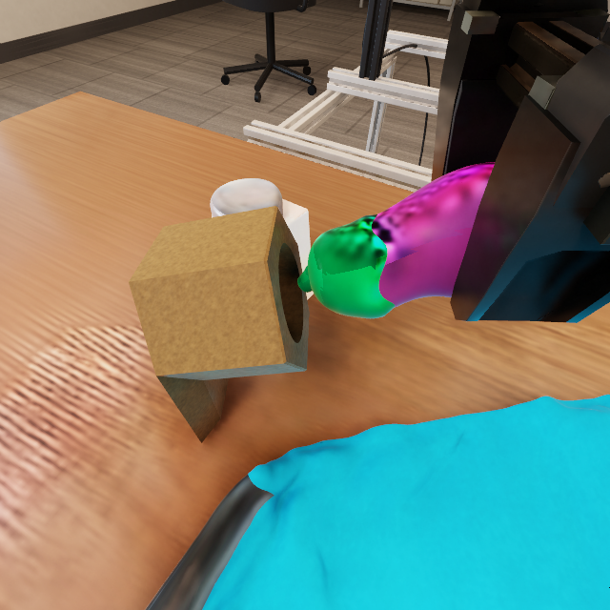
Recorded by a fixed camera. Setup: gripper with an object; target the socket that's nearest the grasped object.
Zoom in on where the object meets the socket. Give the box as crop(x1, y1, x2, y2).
crop(250, 90, 570, 410)
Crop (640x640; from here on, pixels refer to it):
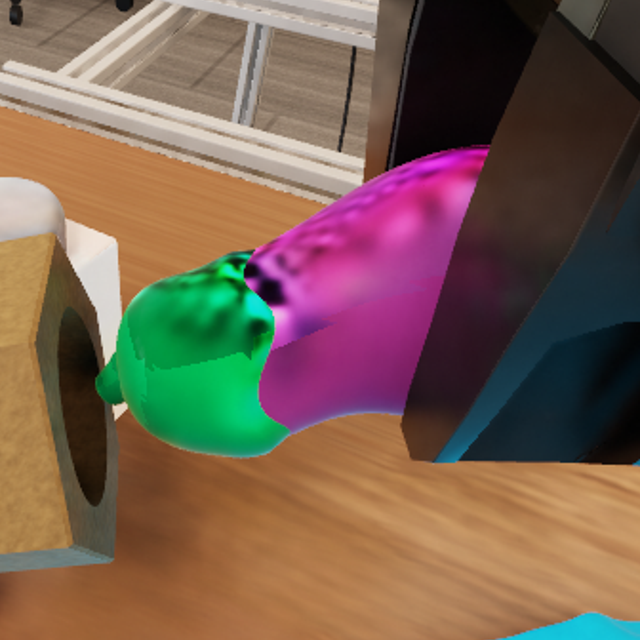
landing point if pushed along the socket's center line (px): (84, 390)
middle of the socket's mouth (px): (86, 406)
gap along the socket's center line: 1.9 mm

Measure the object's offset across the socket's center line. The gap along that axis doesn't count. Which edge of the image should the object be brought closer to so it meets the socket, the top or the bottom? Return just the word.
bottom

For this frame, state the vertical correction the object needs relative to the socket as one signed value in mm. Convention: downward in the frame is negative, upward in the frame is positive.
-2.3 mm

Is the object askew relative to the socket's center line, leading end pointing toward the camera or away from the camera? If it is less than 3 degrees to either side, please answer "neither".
neither

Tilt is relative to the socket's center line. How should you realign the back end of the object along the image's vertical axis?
Tilt it down

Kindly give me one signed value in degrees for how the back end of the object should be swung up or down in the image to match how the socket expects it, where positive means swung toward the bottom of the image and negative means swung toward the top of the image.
+4°
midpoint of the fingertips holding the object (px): (461, 334)
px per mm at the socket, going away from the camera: 1.5
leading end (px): (97, 388)
